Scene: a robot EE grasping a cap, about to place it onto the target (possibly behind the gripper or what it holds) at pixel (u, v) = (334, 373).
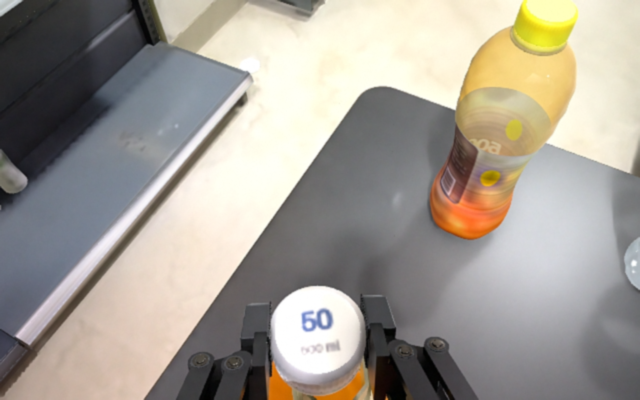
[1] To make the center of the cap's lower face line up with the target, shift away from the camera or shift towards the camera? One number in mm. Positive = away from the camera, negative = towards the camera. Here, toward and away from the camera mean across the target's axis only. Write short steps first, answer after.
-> Lower end at (317, 348), target at (334, 373)
Gap along the axis ≈ 11.6 mm
Pushed straight on, it lands at (318, 357)
Its miss has a component of 15.8 px away from the camera
Scale that way ≈ 2.73 px/mm
Offset = 15.8 / 2.73 = 5.8 mm
Final answer: -5.8
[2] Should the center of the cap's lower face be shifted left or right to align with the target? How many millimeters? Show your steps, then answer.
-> Lower end at (317, 348), target at (334, 373)
Gap along the axis ≈ 11.6 mm
Pushed straight on, it lands at (318, 357)
Its miss has a component of 15.1 px left
Scale that way ≈ 2.69 px/mm
Offset = 15.1 / 2.69 = 5.6 mm
Final answer: right, 5.6 mm
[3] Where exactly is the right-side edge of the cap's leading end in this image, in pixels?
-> (363, 347)
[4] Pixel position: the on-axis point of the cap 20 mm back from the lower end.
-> (317, 330)
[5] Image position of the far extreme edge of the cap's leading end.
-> (316, 305)
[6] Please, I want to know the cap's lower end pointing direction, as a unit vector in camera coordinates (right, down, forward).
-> [0.00, 0.54, 0.84]
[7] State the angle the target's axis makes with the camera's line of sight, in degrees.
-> 14 degrees
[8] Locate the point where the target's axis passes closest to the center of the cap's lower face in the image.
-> (334, 364)
